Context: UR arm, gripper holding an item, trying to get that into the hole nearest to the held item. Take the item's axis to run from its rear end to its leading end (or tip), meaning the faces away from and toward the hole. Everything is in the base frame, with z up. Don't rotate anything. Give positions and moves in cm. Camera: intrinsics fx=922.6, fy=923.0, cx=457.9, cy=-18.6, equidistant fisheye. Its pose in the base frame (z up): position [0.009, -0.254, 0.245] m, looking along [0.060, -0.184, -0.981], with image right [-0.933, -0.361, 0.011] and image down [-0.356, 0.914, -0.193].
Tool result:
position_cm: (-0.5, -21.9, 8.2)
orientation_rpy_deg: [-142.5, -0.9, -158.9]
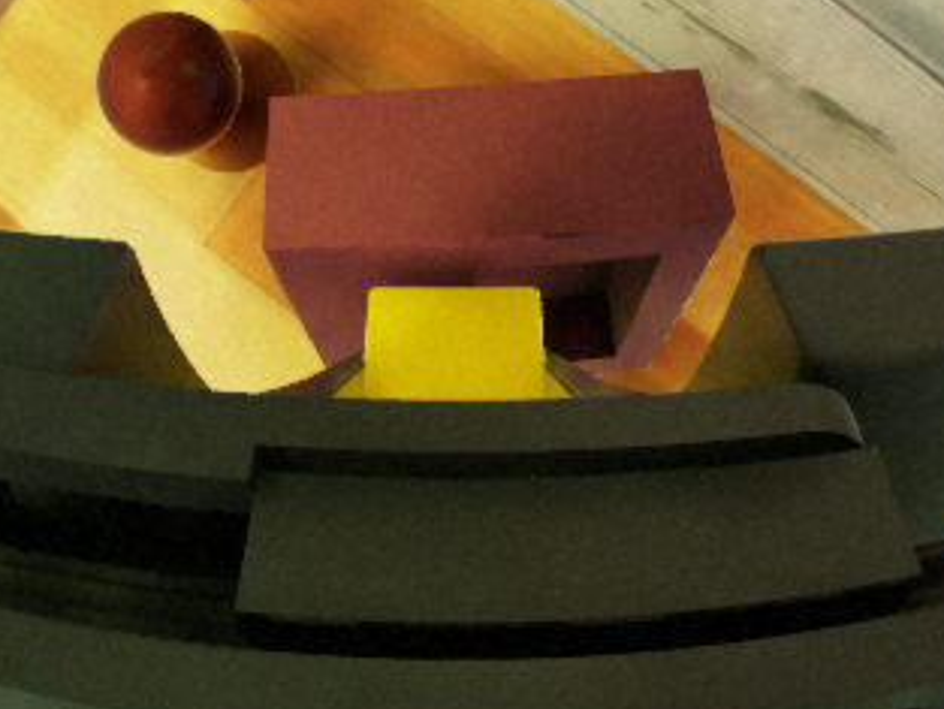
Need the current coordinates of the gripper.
(-0.5, -21.9, 8.2)

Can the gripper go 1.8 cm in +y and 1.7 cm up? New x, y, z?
(-0.5, -20.1, 9.9)

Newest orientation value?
[-142.5, -0.9, -158.9]
